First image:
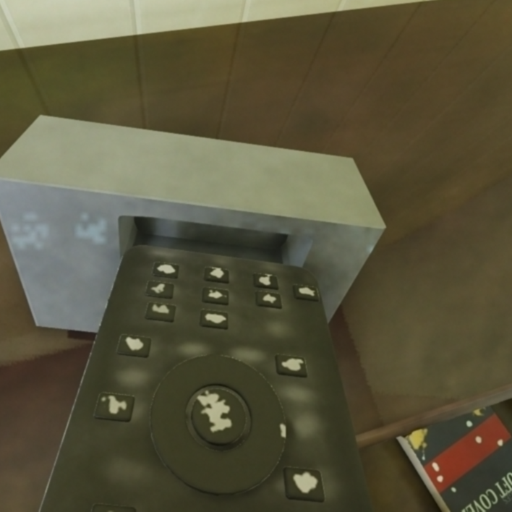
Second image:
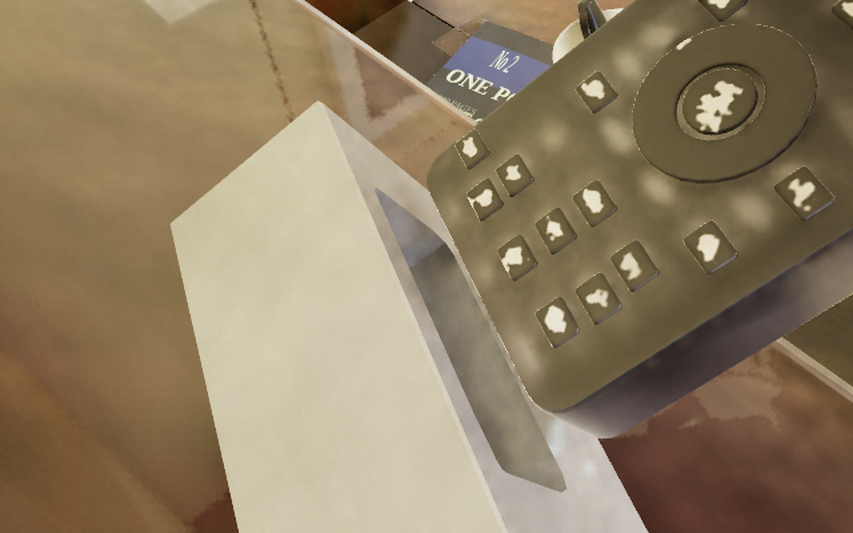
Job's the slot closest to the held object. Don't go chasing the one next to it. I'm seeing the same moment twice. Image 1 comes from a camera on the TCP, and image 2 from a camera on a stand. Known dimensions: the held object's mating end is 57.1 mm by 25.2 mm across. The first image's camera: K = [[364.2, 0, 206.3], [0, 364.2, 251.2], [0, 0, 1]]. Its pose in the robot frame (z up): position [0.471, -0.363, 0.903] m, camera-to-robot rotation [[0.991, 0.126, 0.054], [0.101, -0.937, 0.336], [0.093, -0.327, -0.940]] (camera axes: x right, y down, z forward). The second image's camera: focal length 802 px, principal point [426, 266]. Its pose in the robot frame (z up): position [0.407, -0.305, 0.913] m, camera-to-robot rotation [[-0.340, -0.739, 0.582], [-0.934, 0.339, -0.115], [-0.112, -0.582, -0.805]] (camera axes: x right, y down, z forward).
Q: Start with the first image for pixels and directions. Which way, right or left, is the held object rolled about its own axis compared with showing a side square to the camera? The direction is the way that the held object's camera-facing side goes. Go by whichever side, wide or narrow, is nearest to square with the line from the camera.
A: right

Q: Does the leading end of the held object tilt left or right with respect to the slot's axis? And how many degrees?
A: 0 degrees

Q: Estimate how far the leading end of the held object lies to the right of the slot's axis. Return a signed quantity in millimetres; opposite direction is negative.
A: 1.9

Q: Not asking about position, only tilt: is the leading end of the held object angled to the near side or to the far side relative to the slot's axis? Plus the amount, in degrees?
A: far side, 1 degree

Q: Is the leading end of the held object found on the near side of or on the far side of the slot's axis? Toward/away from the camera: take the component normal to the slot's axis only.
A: far side

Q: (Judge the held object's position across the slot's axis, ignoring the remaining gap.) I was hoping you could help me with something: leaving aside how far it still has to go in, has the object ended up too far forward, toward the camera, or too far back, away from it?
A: back

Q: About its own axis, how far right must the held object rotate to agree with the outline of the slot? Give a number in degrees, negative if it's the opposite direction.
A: -1
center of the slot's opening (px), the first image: [211, 258]
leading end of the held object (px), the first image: [216, 280]
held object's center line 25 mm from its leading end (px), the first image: [213, 348]
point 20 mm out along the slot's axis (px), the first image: [208, 306]
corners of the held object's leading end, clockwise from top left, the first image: [133, 241], [309, 265], [287, 313], [132, 293]
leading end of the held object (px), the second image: [502, 304]
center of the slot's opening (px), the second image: [468, 333]
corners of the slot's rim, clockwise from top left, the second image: [371, 182], [447, 241], [574, 497], [499, 470]
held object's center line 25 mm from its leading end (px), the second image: [619, 222]
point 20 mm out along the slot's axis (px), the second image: [560, 269]
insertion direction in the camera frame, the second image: [-0.78, 0.57, 0.26]
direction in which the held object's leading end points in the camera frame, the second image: [-0.77, 0.57, 0.28]
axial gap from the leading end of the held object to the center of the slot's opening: 7.4 mm
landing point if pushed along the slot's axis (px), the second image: [469, 327]
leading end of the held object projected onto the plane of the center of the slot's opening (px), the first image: [216, 263]
